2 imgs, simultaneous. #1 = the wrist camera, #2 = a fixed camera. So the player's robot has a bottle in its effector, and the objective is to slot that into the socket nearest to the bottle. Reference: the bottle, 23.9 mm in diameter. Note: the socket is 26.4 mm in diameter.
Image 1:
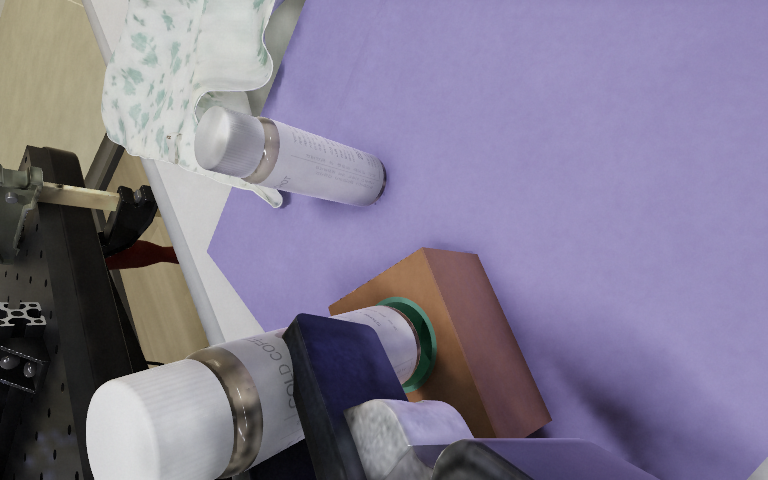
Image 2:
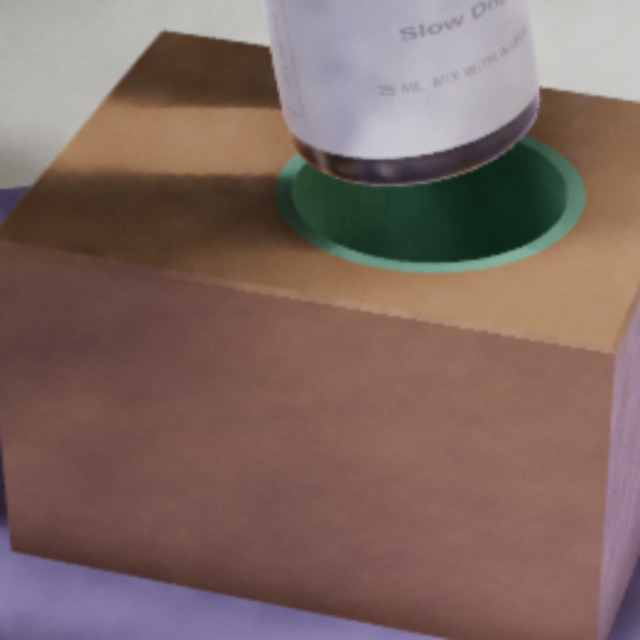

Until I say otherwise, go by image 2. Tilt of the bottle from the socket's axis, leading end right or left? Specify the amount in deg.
Right, 9 degrees

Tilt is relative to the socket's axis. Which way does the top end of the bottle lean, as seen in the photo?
Left

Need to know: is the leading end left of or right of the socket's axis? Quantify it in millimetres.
Left, 1.4 mm

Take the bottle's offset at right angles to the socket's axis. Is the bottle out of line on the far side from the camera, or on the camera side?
On the camera side, 3.0 mm.

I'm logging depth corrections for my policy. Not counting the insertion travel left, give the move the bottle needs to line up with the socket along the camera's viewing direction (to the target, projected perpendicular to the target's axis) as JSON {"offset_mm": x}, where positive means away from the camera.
{"offset_mm": 3.0}
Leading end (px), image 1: (387, 344)
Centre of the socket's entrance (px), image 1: (396, 344)
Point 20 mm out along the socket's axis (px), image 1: (353, 350)
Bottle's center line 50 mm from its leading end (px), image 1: (256, 395)
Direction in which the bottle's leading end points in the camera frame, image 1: [0.54, -0.02, 0.84]
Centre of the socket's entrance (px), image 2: (430, 191)
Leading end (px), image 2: (416, 128)
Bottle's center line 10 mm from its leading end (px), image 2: (401, 32)
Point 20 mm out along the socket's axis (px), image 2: (433, 0)
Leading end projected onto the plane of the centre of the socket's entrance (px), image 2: (415, 206)
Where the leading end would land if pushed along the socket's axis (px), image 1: (404, 341)

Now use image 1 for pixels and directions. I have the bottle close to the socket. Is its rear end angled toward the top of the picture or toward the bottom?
Bottom

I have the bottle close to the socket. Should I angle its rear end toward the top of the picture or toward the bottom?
Top
